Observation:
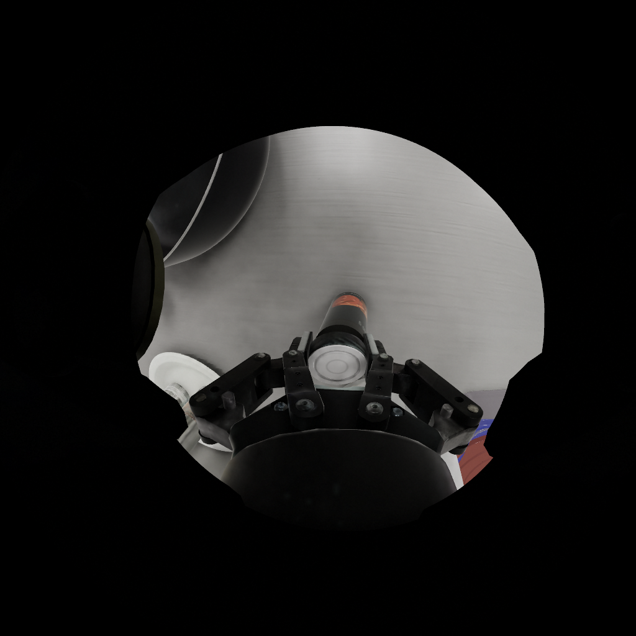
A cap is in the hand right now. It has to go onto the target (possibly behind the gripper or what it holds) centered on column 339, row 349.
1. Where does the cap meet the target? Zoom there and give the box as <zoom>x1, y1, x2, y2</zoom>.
<zoom>280, 300, 380, 400</zoom>
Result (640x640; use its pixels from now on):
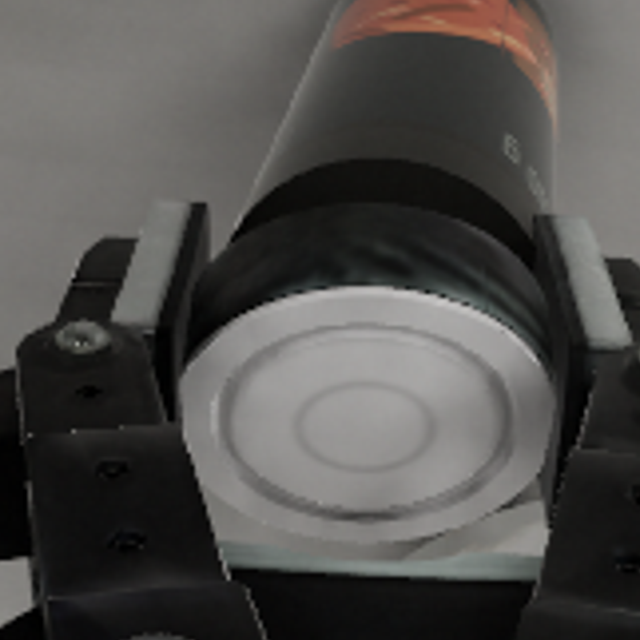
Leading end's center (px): [366, 339]
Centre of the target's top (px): [383, 314]
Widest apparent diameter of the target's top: 342 px
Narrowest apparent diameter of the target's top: 295 px
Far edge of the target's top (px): [350, 451]
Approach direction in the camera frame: [0.19, -0.37, 0.91]
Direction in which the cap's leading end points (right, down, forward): [0.07, -0.62, 0.78]
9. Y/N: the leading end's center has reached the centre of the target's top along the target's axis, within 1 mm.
No
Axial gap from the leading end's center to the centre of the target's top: 12.2 mm
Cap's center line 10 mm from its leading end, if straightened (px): [354, 388]
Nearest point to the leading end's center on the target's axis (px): [370, 368]
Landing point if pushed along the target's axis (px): [379, 287]
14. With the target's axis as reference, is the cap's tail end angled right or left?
Right
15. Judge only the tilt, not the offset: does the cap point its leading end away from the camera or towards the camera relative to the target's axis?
Towards
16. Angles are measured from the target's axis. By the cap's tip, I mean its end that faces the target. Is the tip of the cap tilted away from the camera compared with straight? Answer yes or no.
no
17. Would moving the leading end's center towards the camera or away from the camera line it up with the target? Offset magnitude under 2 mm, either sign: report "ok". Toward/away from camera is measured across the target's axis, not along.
Away
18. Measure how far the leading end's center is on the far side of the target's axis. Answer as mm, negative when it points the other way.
-3.4
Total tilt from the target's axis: 17 deg
